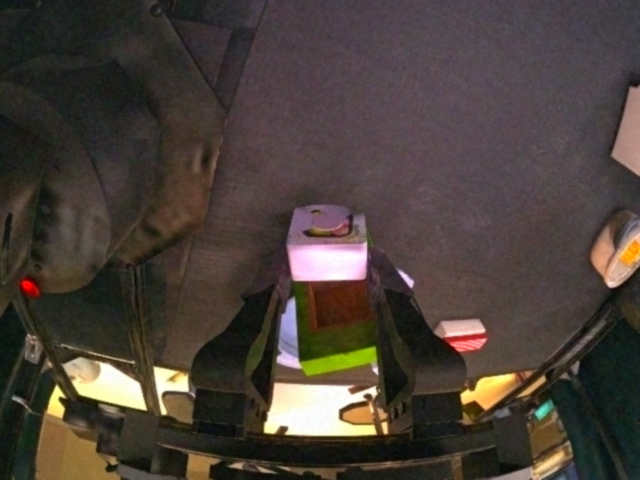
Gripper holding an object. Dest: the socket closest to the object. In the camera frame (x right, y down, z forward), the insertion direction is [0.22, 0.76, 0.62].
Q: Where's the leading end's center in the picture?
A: [330, 256]
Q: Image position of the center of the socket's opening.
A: [341, 295]
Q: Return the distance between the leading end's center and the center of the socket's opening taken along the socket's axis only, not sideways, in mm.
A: 33.1
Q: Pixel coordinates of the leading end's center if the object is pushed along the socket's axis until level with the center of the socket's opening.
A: [340, 295]
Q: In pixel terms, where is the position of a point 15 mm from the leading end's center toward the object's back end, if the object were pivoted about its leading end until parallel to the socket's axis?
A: [324, 235]
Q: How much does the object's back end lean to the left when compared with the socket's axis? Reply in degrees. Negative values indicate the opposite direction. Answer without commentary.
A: -9
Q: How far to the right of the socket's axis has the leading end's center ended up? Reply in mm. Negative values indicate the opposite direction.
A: -0.7
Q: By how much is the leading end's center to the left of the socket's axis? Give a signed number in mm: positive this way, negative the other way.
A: 0.7
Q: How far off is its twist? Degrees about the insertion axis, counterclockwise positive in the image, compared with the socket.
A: -8
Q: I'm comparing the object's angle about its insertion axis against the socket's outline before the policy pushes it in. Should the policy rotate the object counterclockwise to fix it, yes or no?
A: Yes.
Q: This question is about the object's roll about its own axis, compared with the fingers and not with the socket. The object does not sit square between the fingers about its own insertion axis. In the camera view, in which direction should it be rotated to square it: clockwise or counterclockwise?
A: Counterclockwise
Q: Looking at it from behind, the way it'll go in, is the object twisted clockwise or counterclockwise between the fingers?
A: clockwise
